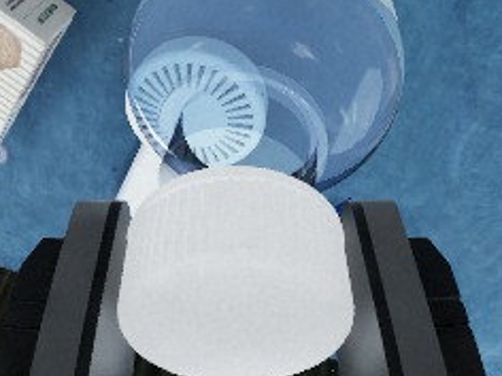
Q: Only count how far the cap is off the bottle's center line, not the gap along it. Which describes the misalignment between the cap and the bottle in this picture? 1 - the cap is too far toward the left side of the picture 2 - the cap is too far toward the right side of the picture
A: 2
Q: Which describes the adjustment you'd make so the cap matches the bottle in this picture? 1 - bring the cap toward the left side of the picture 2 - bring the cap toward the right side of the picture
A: 1
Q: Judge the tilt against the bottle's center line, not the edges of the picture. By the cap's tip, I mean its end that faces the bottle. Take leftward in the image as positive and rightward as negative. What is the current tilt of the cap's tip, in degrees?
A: 8°
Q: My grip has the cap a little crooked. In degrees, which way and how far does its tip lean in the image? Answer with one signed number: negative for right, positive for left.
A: 8°
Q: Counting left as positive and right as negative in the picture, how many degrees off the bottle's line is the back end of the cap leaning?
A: -8°
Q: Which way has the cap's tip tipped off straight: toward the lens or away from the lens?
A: Away from the lens, by 3°.
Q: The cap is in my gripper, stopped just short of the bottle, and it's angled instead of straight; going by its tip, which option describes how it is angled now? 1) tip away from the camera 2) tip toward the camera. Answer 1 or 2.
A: 1
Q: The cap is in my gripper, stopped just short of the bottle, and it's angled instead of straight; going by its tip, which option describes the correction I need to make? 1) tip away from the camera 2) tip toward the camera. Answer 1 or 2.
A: 2
